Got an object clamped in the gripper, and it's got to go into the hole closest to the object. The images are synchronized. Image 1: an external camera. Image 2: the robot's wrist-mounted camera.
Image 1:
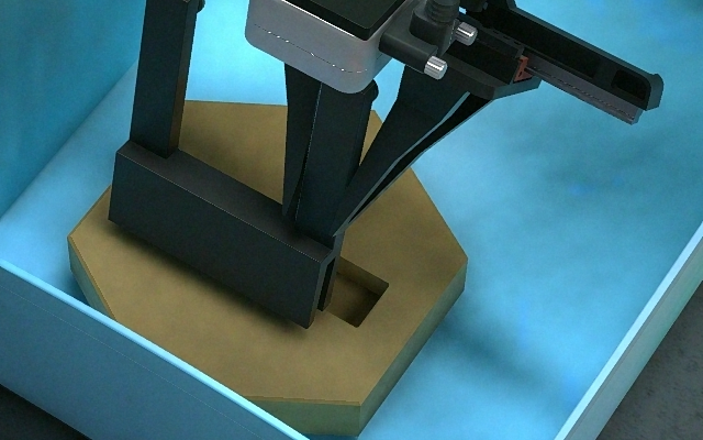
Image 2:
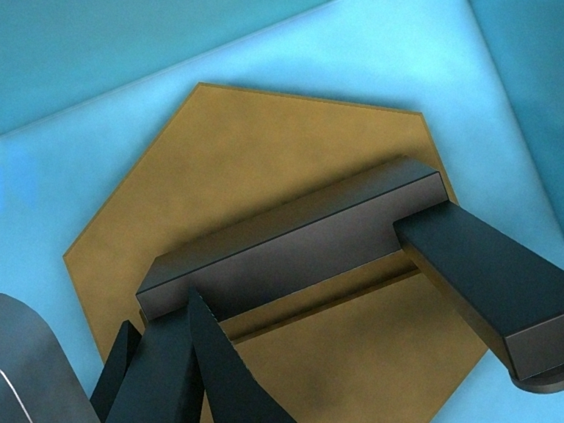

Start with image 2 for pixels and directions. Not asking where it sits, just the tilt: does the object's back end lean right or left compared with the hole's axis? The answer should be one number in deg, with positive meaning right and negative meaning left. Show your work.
Leading end at (289, 229)
50 mm back along its center line: (301, 280)
If it were straight, that would be at (280, 233)
The difference has a component of 20.7 px right
At about 4.34 px/mm, that's 20.7 / 4.34 = 4.8 mm
Its back end leans asin(4.8 / 50) = 6° that way, so its leading end points left
Answer: 6
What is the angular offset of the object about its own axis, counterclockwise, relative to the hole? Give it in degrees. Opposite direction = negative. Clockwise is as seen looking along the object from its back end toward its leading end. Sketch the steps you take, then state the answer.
Across its leading end, its midline runs from (164, 280) to (415, 178)
Matched to the hole, that would run from (164, 279) to (416, 179)
So it's rolled about 1° counterclockwise
Answer: 1
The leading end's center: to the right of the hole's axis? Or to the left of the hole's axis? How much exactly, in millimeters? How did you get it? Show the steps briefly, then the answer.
Leading end at (289, 229), hole at (280, 290)
Gap along the axis ≈ 3.7 mm
Pushed straight in, it lands at (289, 229)
Its miss has a component of 9.2 px right
Scale that way ≈ 3.16 px/mm
Offset = 9.2 / 3.16 = 2.9 mm
Answer: Right, 2.9 mm
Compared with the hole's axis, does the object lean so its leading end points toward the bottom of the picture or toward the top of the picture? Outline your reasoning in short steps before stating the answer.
Leading end at (289, 229)
50 mm back along its center line: (301, 280)
If it were straight, that would be at (280, 233)
The difference has a component of 47.0 px toward the bottom of the picture
At about 4.34 px/mm, that's 47.0 / 4.34 = 10.8 mm
Its back end leans asin(10.8 / 50) = 12° that way, so its leading end points toward the top of the picture
Answer: Up
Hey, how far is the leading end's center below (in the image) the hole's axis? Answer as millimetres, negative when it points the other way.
-19.3
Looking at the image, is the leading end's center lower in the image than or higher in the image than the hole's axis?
Higher
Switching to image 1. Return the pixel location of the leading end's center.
(217, 261)
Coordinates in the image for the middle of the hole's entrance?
(267, 246)
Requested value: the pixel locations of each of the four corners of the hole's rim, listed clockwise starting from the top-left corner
(180, 167), (390, 284), (357, 328), (146, 208)
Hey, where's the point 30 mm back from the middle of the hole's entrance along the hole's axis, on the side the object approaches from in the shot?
(267, 200)
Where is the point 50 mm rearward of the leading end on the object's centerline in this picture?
(234, 160)
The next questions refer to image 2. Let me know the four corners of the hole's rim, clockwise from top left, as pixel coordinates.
(138, 309), (401, 206), (426, 270), (162, 373)
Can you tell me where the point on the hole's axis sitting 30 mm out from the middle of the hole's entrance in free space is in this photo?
(274, 303)
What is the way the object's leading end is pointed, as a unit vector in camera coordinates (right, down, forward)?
[-0.05, -0.21, 0.98]
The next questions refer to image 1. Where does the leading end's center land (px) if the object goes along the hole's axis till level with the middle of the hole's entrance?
(218, 267)
